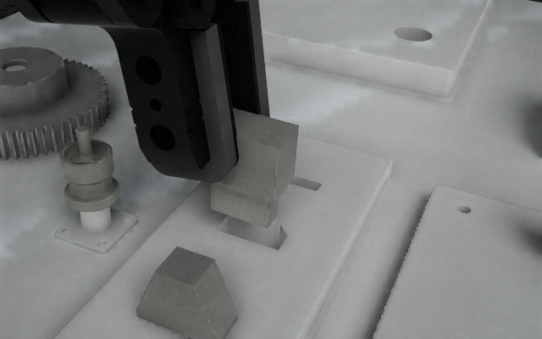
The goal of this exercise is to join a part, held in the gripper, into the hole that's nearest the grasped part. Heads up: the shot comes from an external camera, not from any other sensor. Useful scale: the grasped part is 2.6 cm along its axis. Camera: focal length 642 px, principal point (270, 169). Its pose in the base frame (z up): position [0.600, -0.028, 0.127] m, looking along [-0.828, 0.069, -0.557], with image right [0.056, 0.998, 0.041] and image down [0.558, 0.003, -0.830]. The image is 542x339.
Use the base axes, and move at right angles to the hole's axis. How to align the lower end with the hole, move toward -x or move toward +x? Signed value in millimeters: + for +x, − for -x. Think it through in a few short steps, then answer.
Move to the right ≈ 2.6 mm, along [0.05, 1.00, 0.00]
Move further from the camera ≈ 3.1 mm, along [-1.00, 0.05, 0.00]
x: 2.6 × 0.05 + 3.1 × -1.0 = -3.0 mm
Answer: -3.0

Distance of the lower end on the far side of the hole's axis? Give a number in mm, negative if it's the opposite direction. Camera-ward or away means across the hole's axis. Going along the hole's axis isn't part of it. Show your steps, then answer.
Lower end at (245, 210), hole at (254, 228)
Gap along the axis ≈ 8.8 mm
Pushed straight in, it lands at (245, 235)
Its miss has a component of 7.3 px nearer to the camera
Scale that way ≈ 2.33 px/mm
Offset = 7.3 / 2.33 = 3.1 mm
Answer: -3.1

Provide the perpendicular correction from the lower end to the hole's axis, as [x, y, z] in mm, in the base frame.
[-3.0, 2.7, 0.0]

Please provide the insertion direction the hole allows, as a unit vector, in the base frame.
[0.00, 0.00, -1.00]

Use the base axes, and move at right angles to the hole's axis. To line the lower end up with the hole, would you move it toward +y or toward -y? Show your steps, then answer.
Move to the right ≈ 2.6 mm, along [0.05, 1.00, 0.00]
Move further from the camera ≈ 3.1 mm, along [-1.00, 0.05, 0.00]
y: 2.6 × 1.0 + 3.1 × 0.05 = 2.8 mm
Answer: +y
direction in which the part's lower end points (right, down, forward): [-0.06, 0.83, 0.55]
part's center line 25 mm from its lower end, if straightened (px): (247, 128)
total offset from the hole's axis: 4.0 mm
